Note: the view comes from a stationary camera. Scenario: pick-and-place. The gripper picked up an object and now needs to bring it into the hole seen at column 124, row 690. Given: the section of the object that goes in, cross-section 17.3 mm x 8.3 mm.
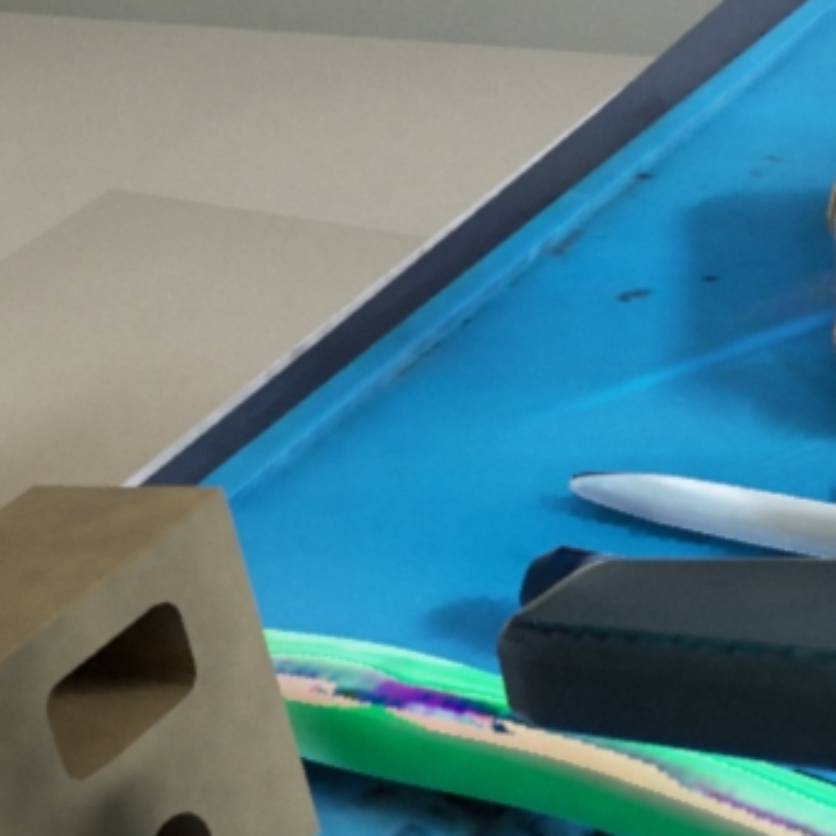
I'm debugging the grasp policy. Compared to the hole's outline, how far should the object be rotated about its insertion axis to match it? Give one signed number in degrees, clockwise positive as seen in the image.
-5°
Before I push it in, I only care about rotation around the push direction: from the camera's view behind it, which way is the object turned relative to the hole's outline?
Clockwise
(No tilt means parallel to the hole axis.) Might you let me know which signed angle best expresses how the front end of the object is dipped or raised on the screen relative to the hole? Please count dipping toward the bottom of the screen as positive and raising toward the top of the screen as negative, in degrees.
+3°
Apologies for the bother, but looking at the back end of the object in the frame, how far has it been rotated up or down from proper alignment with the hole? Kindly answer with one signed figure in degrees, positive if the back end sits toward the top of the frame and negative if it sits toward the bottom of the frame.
+3°
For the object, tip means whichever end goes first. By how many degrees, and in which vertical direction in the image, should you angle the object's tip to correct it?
3° up
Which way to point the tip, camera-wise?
Away from the camera.
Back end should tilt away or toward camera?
toward
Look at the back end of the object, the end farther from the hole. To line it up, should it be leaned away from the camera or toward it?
Toward it
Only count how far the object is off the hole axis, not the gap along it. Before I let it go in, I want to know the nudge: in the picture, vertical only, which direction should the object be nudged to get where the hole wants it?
Down
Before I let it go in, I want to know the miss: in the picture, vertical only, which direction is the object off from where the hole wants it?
Up
